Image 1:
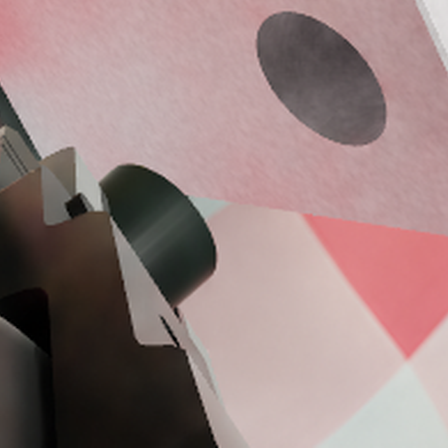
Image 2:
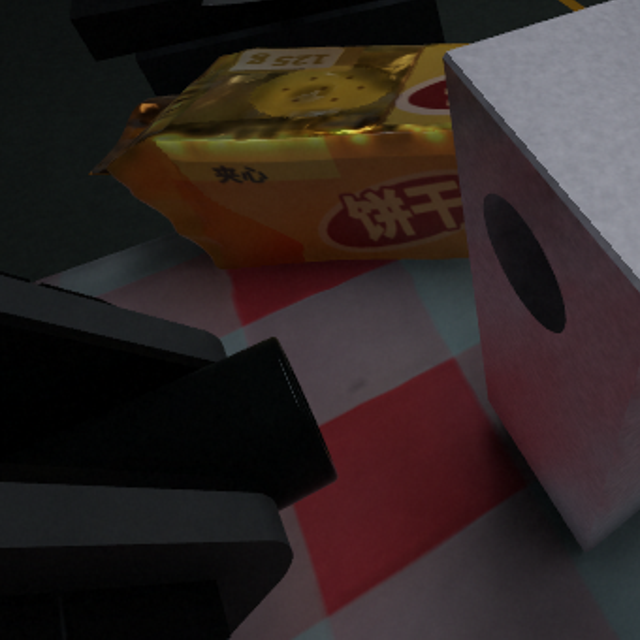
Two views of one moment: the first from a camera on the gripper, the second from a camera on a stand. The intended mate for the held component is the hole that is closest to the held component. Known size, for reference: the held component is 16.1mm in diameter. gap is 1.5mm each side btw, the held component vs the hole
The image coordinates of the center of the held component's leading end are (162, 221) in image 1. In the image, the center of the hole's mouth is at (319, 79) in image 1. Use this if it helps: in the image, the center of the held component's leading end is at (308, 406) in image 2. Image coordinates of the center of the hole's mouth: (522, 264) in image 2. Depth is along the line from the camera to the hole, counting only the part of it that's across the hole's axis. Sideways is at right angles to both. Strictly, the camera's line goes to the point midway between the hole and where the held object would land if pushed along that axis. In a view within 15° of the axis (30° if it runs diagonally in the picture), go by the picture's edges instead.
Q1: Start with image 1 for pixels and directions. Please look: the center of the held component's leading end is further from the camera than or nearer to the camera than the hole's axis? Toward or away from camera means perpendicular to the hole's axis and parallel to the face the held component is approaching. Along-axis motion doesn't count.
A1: Further
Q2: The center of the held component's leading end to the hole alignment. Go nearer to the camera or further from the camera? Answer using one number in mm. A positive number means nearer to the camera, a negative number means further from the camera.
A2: 3
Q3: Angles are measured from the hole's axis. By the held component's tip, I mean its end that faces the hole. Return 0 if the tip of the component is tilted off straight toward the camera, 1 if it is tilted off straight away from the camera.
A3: 1
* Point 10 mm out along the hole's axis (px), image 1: (264, 128)
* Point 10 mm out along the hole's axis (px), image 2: (445, 304)
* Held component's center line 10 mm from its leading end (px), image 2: (195, 462)
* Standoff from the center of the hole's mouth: 26 mm
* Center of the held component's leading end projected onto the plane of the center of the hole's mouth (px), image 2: (529, 285)
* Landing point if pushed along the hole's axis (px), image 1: (309, 90)
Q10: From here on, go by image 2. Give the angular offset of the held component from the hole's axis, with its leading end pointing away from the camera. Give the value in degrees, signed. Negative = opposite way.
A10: 2.0
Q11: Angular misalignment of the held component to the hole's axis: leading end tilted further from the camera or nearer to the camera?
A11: Further
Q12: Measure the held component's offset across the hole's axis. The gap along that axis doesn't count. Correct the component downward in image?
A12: No
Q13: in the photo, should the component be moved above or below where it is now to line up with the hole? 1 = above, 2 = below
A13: 1
